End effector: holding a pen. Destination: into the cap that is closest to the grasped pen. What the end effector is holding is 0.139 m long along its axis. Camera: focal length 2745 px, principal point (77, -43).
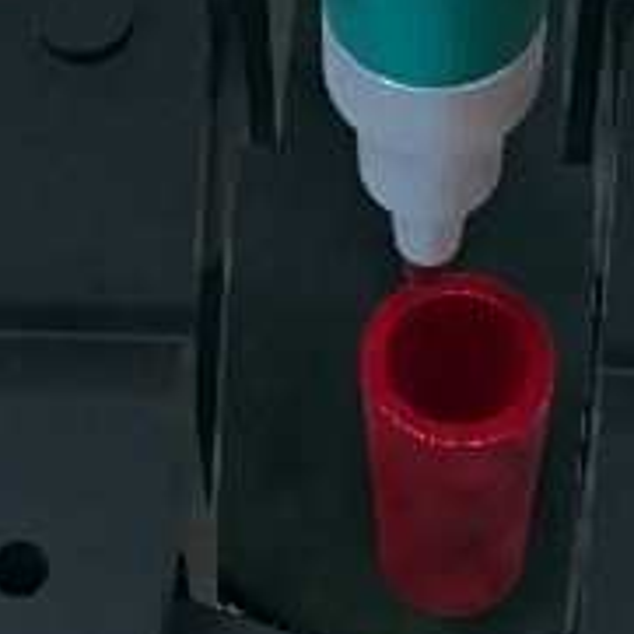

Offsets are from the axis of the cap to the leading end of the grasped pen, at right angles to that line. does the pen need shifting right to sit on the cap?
yes

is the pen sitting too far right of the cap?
no

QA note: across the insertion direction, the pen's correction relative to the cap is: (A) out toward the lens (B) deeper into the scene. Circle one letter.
A
